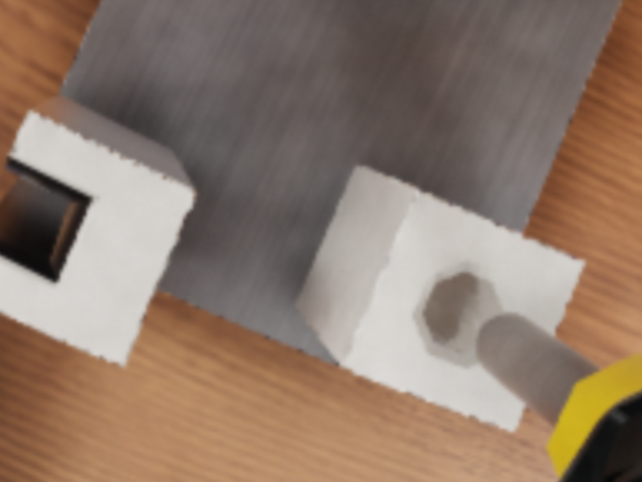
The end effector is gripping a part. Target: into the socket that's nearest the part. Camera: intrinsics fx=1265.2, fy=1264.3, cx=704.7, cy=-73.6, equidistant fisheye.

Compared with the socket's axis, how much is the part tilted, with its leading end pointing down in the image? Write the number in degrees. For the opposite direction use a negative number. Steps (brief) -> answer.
Leading end at [493, 334]
20 mm back along its center line: [560, 386]
If it were straight, that would be at [549, 371]
The difference has a component of 15.8 px down in the image
At about 9.09 px/mm, that's 15.8 / 9.09 = 1.7 mm
Its back end leans asin(1.7 / 20) = 5° that way, so its leading end points up in the image
Answer: -5

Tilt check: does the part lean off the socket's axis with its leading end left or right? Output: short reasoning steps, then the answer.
Leading end at [493, 334]
20 mm back along its center line: [560, 386]
If it were straight, that would be at [549, 371]
The difference has a component of 11.5 px right
At about 9.02 px/mm, that's 11.5 / 9.02 = 1.3 mm
Its back end leans asin(1.3 / 20) = 4° that way, so its leading end points left
Answer: Left
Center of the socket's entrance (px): [466, 314]
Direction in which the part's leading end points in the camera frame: [-0.50, 0.01, 0.87]
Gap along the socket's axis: 6.1 mm
